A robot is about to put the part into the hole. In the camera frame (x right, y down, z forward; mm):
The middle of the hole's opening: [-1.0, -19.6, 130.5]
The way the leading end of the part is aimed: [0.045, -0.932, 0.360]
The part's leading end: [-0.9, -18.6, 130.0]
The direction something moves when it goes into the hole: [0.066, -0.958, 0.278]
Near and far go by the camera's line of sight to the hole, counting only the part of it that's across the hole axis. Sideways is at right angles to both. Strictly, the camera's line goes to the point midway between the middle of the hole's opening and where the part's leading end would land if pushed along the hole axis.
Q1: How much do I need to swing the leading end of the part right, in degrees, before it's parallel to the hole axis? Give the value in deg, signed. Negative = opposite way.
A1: +1.1
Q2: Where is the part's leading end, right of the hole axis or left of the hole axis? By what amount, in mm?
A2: Right, 0.2 mm
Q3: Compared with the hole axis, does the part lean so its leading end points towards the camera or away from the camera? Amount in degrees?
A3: Away, 5.0°
